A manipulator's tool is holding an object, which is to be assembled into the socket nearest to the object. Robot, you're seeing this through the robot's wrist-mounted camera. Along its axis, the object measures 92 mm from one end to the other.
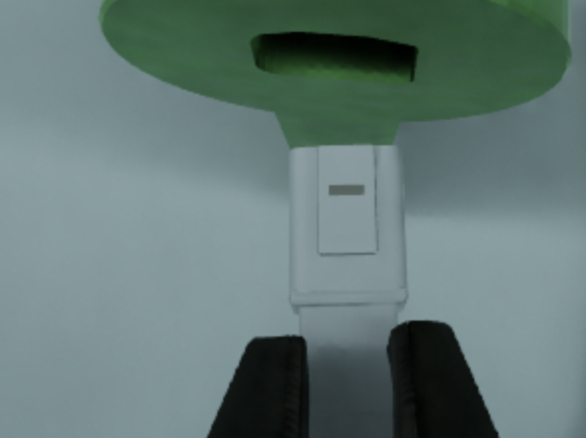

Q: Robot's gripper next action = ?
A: Swing the object's back end 3.4° left, pivoting on its leading end. Move the object 2.0 mm left and 2.8 mm closer to the camera. Then guide it straight in.
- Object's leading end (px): (346, 152)
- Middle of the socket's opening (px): (334, 57)
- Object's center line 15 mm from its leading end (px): (342, 316)
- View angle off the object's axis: 76.8°
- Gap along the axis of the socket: 8.5 mm
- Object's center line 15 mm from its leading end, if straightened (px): (332, 315)
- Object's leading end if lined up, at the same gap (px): (326, 143)
